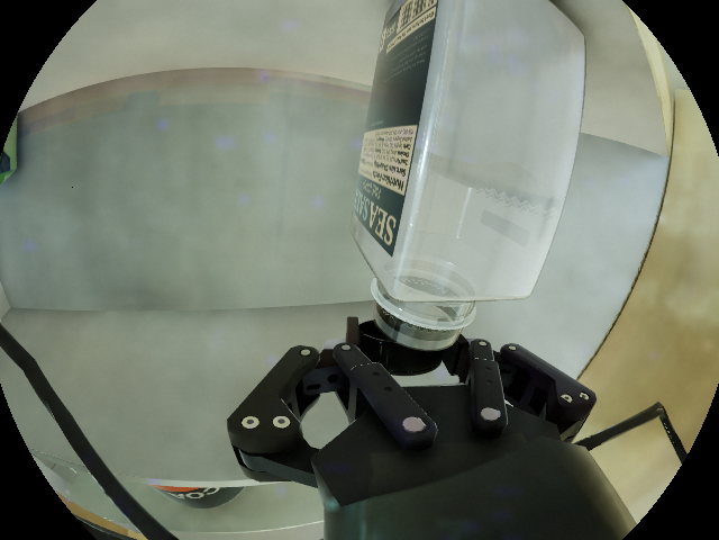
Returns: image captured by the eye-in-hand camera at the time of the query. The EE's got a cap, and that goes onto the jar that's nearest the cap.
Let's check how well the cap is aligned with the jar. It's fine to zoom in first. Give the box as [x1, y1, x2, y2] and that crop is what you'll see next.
[320, 210, 490, 380]
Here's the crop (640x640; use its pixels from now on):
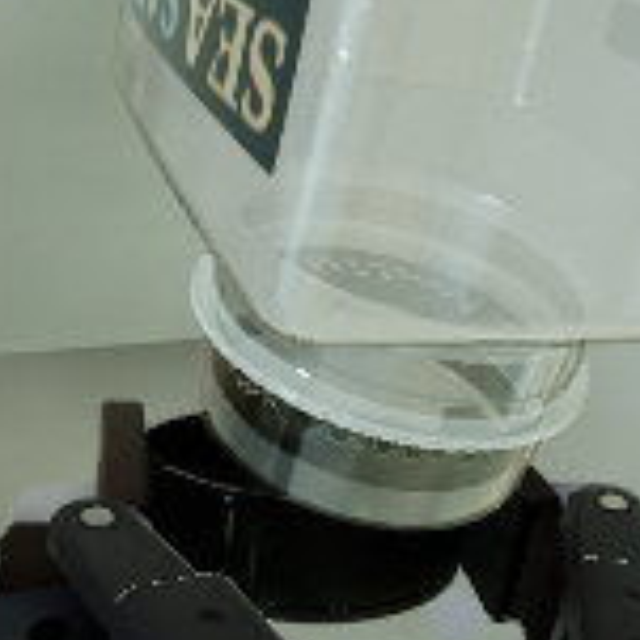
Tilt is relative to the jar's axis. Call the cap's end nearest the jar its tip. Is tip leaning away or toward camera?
away
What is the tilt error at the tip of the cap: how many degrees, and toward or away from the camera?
19.3° away from the camera
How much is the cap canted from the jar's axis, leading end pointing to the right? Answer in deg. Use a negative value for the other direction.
-12.5
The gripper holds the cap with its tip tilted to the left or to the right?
The tip is tilted to the left.
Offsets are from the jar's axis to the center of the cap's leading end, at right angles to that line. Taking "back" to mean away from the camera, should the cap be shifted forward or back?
forward
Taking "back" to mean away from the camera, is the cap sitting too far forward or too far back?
too far back
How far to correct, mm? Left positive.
-6.9 mm
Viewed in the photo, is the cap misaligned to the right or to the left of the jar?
Left
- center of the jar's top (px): (363, 414)
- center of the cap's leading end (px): (305, 446)
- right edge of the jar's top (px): (525, 462)
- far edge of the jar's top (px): (385, 335)
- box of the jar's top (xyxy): [196, 323, 522, 531]
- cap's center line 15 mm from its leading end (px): (298, 532)
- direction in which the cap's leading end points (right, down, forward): [0.05, -1.00, -0.06]
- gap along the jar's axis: 17.8 mm
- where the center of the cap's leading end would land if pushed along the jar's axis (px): (333, 357)
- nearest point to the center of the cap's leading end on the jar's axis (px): (331, 506)
